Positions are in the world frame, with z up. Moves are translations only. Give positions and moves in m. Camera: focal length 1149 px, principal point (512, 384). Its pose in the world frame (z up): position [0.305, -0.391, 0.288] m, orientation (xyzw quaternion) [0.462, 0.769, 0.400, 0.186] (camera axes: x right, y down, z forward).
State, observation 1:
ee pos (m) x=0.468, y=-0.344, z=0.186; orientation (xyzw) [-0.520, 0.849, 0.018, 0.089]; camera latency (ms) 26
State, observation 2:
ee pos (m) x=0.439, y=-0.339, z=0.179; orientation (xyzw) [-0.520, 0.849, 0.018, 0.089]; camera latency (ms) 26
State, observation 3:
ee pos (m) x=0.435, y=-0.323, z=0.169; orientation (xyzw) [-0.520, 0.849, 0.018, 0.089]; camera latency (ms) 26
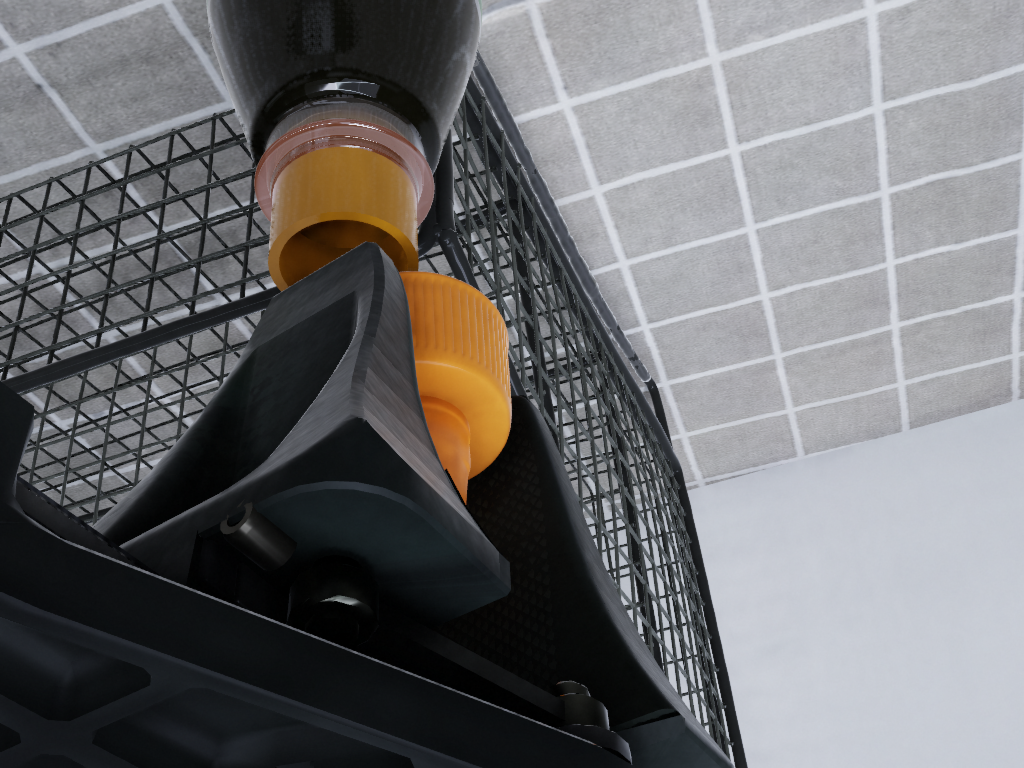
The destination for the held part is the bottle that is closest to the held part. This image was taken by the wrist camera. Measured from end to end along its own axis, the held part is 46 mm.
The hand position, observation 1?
x=0.468, y=-0.344, z=0.186
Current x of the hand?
0.435
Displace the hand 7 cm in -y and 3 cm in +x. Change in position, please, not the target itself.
x=0.030, y=-0.070, z=0.000
